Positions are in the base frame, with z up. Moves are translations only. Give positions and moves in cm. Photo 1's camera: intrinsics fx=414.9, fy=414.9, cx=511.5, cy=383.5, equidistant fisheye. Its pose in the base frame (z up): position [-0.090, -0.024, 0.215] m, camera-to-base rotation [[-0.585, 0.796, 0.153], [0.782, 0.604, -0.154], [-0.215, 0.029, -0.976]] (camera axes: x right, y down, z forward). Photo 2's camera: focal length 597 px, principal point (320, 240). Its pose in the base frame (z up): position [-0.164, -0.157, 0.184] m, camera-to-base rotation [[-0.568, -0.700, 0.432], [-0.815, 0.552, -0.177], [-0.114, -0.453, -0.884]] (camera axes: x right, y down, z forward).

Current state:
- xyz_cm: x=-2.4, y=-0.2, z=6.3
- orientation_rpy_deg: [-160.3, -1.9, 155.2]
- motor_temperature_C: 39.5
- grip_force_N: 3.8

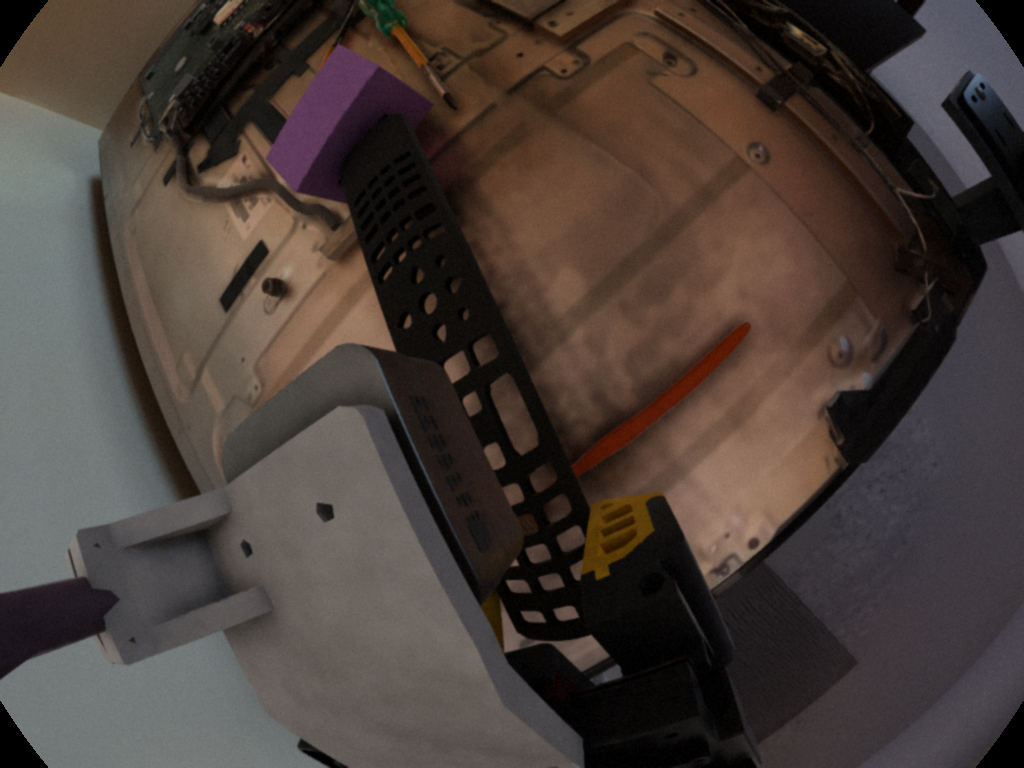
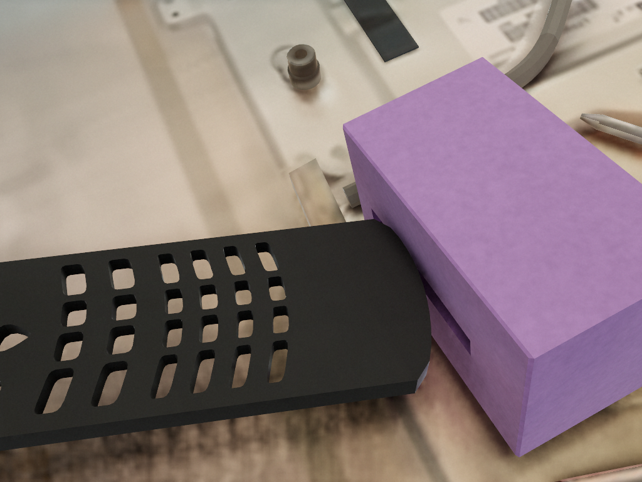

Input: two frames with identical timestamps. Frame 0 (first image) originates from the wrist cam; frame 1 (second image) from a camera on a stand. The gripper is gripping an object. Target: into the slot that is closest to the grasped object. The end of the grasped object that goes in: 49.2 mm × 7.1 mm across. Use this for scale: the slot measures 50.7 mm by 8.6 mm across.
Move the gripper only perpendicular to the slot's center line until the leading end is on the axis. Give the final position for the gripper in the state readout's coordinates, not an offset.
x=-1.6, y=-0.3, z=5.5
